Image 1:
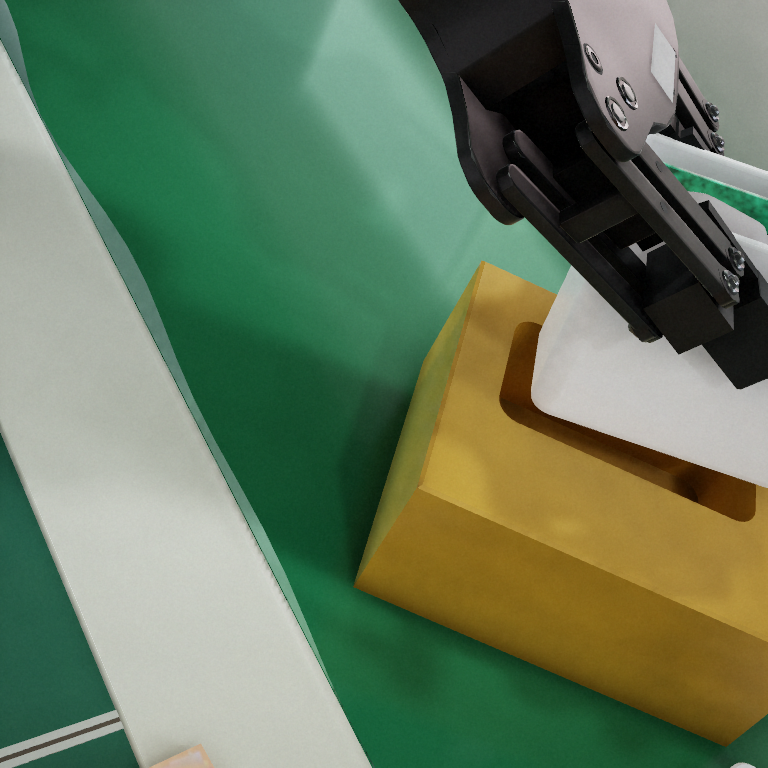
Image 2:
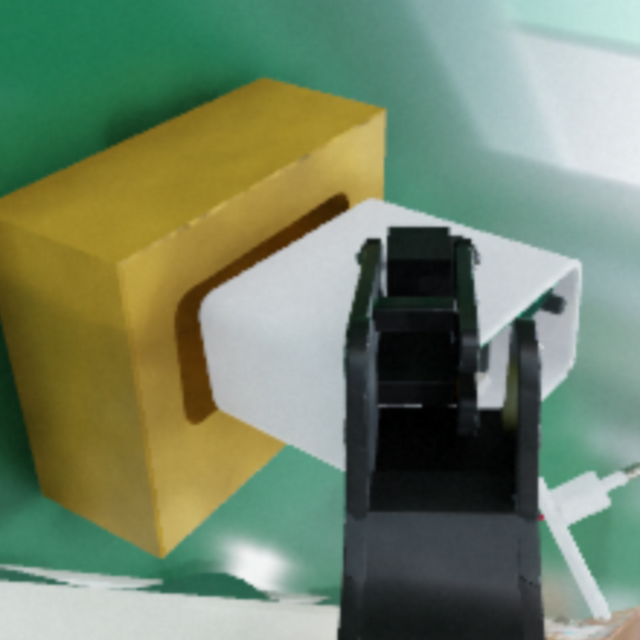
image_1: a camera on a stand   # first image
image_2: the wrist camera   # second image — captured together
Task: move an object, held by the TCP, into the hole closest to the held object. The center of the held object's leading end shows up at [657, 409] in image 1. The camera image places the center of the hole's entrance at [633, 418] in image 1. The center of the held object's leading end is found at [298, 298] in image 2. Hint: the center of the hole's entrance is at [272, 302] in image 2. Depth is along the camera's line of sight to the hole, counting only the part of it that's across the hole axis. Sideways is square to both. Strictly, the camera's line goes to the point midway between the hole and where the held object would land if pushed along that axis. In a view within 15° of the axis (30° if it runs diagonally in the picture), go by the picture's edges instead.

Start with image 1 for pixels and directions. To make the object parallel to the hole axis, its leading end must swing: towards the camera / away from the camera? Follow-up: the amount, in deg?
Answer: 1° away
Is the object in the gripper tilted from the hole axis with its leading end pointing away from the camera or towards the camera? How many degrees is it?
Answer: 1° towards
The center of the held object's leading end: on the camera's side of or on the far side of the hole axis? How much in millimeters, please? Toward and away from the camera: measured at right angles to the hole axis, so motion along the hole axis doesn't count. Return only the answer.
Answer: 2.2 mm to the far side
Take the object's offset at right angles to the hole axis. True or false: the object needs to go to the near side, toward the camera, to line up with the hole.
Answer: True
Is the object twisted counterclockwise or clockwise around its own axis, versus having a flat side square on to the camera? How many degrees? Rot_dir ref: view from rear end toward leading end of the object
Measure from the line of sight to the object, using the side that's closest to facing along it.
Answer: 18° counterclockwise
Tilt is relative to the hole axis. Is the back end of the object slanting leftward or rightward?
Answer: It slants leftward.
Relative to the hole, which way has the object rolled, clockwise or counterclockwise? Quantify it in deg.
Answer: 1° counterclockwise
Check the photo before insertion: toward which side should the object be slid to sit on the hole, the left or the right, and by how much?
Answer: The left, 2.9 mm
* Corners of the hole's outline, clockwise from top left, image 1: [518, 314], [756, 423], [755, 529], [495, 412]
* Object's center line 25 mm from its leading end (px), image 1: [706, 326]
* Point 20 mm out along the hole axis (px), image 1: [678, 361]
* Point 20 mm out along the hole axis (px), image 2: [345, 330]
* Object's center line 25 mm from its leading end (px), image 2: [384, 332]
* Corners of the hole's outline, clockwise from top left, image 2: [171, 301], [349, 185], [348, 303], [187, 433]
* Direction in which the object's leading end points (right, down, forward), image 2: [-0.79, -0.31, 0.52]
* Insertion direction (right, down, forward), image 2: [-0.85, -0.32, 0.42]
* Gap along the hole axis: 4.6 mm
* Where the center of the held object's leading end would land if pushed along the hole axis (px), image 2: [281, 292]
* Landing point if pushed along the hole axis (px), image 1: [647, 421]
